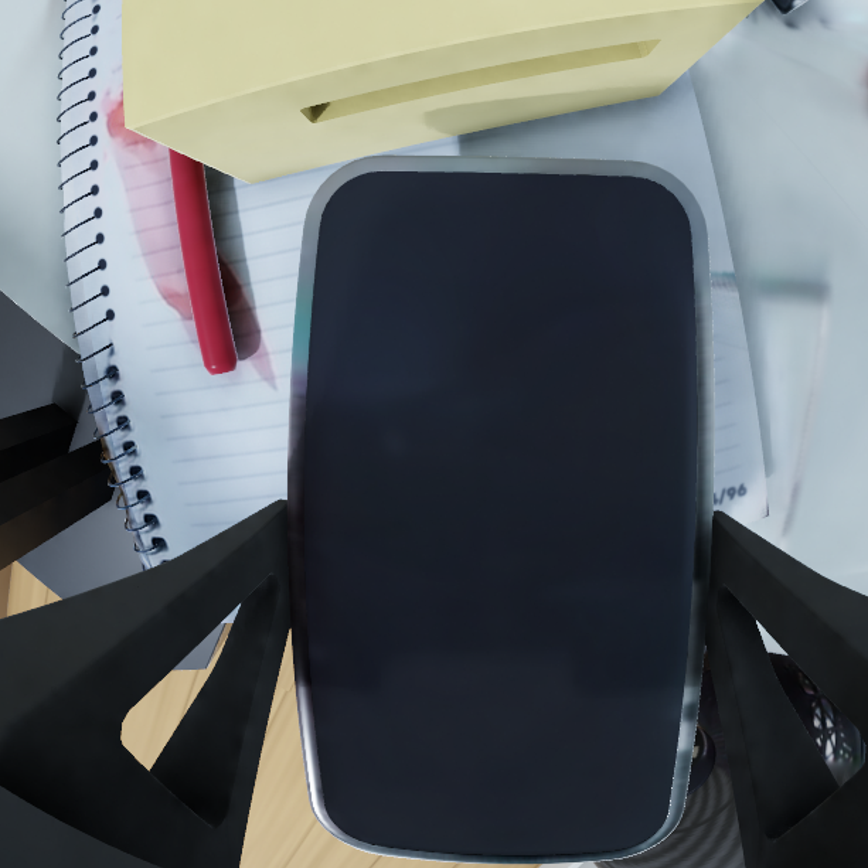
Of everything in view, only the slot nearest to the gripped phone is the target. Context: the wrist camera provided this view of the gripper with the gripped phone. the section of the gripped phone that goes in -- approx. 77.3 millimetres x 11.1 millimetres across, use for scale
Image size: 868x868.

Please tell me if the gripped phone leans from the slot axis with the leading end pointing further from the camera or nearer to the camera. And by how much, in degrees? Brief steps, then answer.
If it were straight, the gripped phone would be seen about 81° from end-on
It's seen about 68° from end-on
Its tail end leans 81 - 68 = 13° nearer to the camera, so its leading end points further from the camera
So: 13° further

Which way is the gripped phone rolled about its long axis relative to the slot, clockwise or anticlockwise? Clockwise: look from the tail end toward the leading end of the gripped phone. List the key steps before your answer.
Across its leading end, its midline runs from (357, 163) to (656, 169)
Matched to the slot, that would run from (355, 159) to (653, 172)
So it's rolled about 3° anticlockwise
So: Anticlockwise

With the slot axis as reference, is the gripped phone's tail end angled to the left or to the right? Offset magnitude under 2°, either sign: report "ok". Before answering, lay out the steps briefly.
Leading end at (506, 164)
50 mm back along its center line: (500, 425)
If it were straight, that would be at (563, 409)
The difference has a component of 61.7 px to the left
At about 5.26 px/mm, that's 61.7 / 5.26 = 11.7 mm
Its tail end leans asin(11.7 / 50) = 14° that way, so its leading end points to the right
So: Left

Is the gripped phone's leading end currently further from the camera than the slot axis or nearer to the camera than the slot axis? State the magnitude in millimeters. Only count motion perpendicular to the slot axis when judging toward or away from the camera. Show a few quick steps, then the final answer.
Leading end at (506, 164), slot at (484, 76)
Gap along the axis ≈ 20.4 mm
Pushed straight in, it lands at (484, 69)
Its miss has a component of 7.0 px nearer to the camera
Scale that way ≈ 1.52 px/mm
Offset = 7.0 / 1.52 = 4.6 mm
So: 4.6 mm nearer
